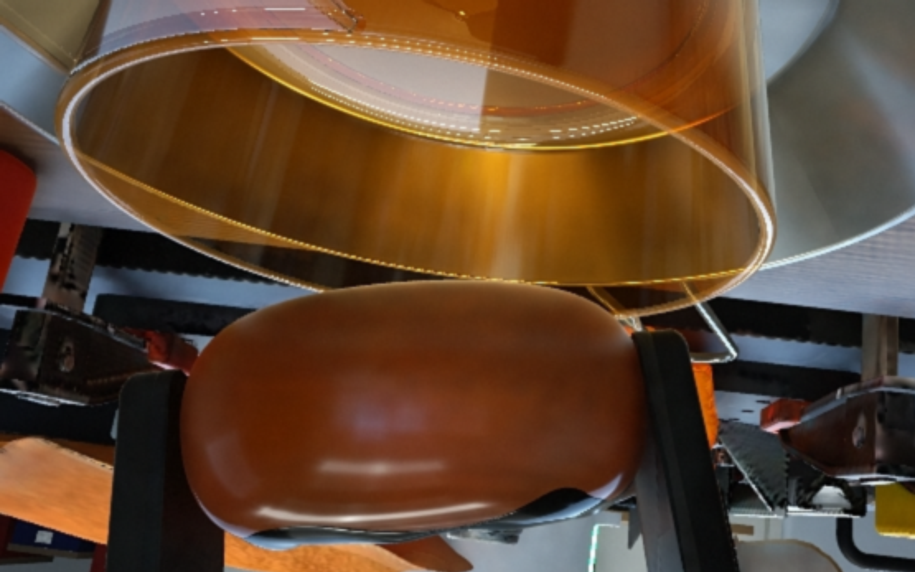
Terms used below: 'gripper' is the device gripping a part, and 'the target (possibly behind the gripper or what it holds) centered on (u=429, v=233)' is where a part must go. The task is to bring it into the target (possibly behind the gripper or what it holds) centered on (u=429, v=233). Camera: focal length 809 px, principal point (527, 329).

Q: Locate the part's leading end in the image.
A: (426, 317)

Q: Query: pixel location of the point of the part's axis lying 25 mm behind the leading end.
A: (433, 503)

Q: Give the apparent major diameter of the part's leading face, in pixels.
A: 350 px

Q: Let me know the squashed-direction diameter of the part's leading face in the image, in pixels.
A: 81 px

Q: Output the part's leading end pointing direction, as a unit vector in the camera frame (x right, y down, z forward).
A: [-0.06, -0.98, 0.21]

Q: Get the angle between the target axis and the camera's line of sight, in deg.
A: 71°

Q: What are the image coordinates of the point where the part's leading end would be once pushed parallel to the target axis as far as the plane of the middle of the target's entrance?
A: (435, 256)

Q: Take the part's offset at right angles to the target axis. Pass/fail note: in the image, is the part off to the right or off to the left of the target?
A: Off to the right

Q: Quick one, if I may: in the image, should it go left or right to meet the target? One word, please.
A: left

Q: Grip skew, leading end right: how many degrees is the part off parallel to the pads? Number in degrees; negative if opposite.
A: 2

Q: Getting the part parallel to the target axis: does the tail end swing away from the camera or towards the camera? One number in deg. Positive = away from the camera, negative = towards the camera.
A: 0

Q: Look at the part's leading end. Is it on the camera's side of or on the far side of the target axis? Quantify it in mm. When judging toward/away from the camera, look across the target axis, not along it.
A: far side, 9.1 mm

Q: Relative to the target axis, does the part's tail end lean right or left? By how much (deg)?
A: right, 10°
